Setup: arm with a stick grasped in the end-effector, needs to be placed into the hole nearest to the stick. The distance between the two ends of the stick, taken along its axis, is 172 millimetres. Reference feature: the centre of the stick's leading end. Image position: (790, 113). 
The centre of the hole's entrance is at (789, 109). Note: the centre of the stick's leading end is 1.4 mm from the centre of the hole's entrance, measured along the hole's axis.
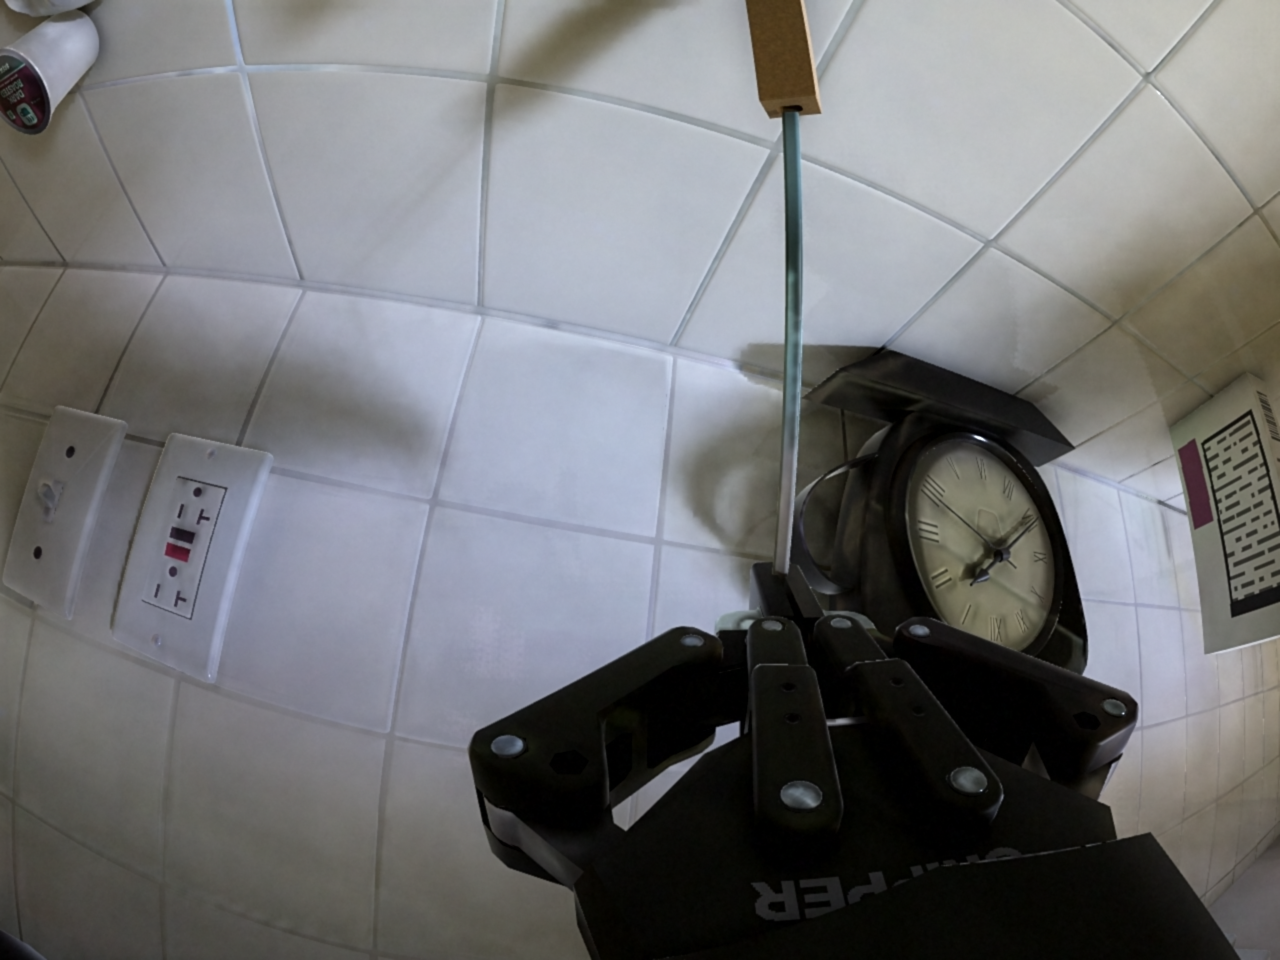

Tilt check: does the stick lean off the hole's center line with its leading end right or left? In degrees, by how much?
right, 4°
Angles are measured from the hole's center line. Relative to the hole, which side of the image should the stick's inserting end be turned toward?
Left
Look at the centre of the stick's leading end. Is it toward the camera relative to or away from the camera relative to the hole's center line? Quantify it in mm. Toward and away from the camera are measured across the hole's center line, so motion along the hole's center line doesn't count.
0 mm
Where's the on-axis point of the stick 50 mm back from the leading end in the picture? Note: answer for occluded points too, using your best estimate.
(793, 295)
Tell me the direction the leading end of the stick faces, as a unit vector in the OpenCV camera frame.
[0.00, -0.97, -0.24]
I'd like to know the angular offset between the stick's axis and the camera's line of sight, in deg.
67°
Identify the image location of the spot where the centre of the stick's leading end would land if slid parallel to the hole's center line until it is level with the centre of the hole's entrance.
(789, 108)
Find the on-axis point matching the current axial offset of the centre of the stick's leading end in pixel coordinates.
(790, 113)
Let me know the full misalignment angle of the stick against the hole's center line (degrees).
4°
